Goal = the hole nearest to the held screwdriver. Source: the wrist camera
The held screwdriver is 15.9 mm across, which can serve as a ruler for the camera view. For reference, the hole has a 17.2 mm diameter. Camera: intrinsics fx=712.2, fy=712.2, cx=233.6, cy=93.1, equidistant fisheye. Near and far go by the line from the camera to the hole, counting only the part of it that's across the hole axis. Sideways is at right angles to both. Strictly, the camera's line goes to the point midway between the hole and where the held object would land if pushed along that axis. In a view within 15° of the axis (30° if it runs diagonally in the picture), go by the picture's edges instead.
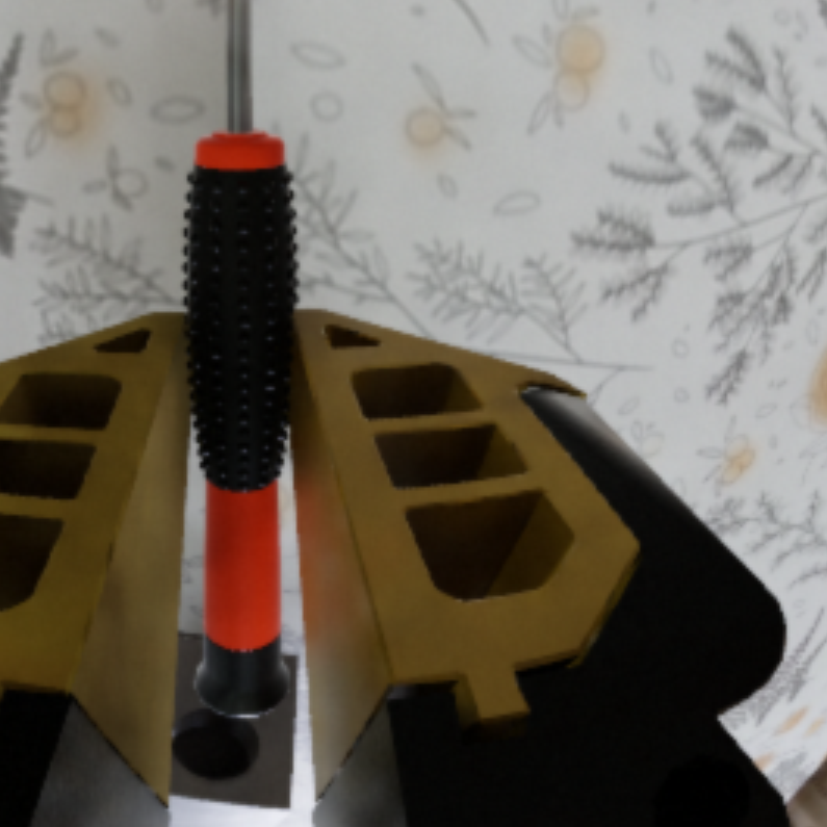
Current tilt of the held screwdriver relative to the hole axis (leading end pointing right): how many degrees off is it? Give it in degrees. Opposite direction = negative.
14.0
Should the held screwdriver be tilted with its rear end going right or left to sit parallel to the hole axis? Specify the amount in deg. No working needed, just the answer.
right, 14.0°
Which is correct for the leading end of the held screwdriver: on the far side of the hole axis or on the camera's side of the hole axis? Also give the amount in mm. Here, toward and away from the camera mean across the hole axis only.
far side, 1 mm
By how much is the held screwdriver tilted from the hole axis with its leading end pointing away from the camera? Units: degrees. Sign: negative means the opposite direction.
-7.6
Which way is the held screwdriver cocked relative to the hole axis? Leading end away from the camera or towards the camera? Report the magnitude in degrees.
towards, 7.6°
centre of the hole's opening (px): [215, 742]
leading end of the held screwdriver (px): [242, 686]
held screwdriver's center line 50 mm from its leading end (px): [241, 460]
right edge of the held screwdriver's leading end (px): [288, 696]
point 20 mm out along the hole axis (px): [234, 705]
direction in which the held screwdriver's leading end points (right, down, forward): [0.01, 1.00, 0.07]
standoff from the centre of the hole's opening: 26 mm
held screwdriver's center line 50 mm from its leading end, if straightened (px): [317, 514]
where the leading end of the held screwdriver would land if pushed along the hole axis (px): [217, 739]
